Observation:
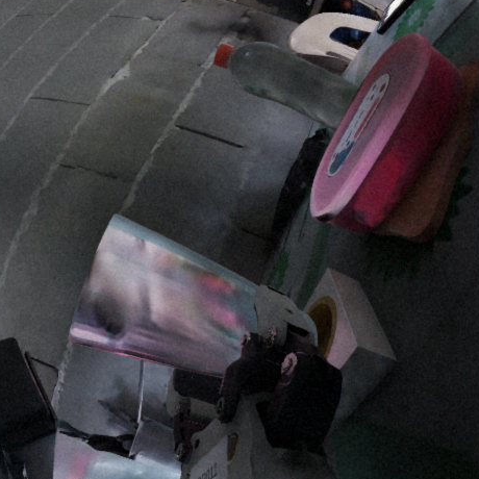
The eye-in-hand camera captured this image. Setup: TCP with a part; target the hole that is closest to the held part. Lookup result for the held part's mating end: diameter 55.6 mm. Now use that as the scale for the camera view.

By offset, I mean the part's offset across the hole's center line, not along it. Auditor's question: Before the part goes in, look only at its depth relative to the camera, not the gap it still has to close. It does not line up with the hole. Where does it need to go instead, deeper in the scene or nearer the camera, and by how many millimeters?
Deeper in the scene, 3.8 mm
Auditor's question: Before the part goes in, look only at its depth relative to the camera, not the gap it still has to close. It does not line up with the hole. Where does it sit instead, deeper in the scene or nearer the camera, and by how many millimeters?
Nearer the camera, 3.8 mm
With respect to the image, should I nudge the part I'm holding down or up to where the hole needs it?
up
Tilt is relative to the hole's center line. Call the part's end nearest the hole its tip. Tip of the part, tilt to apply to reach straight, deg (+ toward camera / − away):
17°
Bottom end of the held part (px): [291, 350]
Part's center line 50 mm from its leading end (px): [226, 326]
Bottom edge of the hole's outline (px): [295, 382]
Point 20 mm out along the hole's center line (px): [283, 333]
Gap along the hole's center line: 12.2 mm
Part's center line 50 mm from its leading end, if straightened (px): [220, 325]
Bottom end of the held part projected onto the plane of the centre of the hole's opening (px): [307, 356]
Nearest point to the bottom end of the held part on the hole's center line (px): [294, 337]
